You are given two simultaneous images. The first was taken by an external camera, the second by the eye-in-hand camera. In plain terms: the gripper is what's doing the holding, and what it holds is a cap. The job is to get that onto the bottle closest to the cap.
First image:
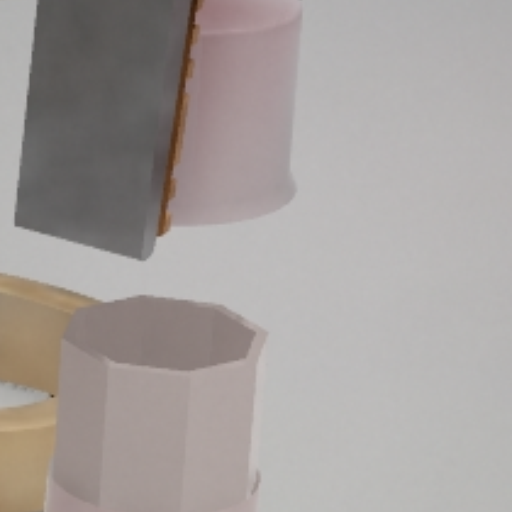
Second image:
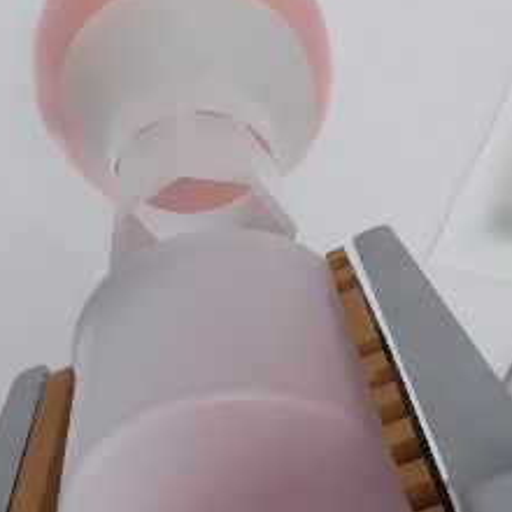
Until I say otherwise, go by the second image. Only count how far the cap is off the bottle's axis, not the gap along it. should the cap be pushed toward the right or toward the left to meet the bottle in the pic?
toward the left
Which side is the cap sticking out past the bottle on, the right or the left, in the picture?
right
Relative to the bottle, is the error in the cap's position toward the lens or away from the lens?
Away from the lens
